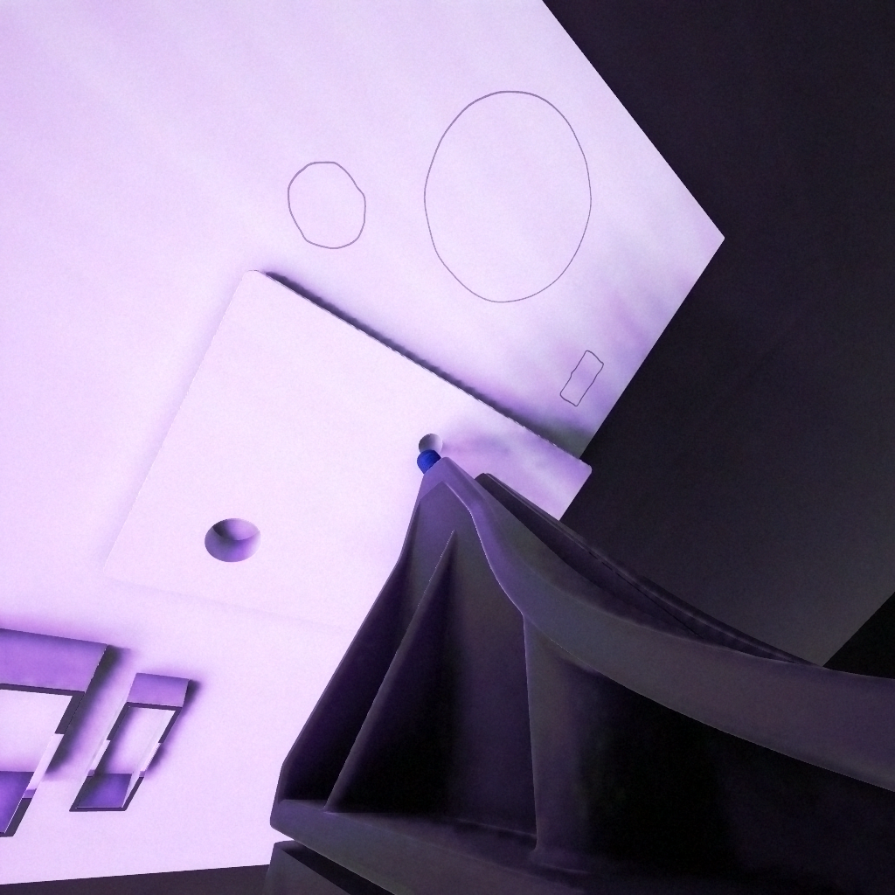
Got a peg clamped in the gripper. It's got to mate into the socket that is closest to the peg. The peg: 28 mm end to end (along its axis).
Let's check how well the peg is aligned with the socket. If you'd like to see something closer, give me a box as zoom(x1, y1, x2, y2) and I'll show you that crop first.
zoom(370, 390, 470, 490)
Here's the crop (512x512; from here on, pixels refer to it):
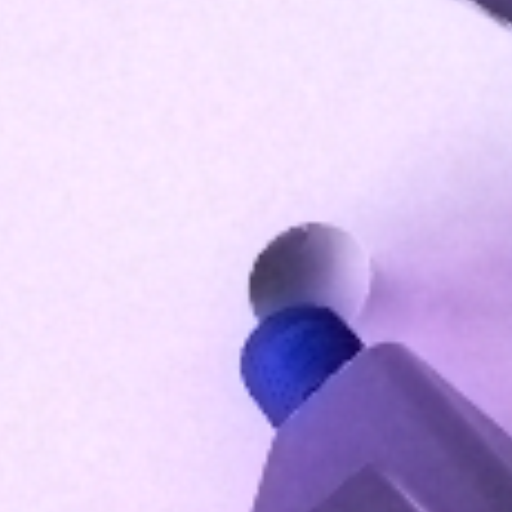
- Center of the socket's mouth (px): (310,283)
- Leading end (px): (295,355)
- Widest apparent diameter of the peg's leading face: 119 px
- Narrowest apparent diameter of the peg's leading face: 102 px
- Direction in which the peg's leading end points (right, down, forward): [-0.35, -0.37, 0.86]
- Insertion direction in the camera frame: [-0.34, -0.36, 0.87]
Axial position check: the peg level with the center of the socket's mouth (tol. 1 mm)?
No
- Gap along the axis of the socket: 11.1 mm
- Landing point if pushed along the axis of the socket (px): (248,294)
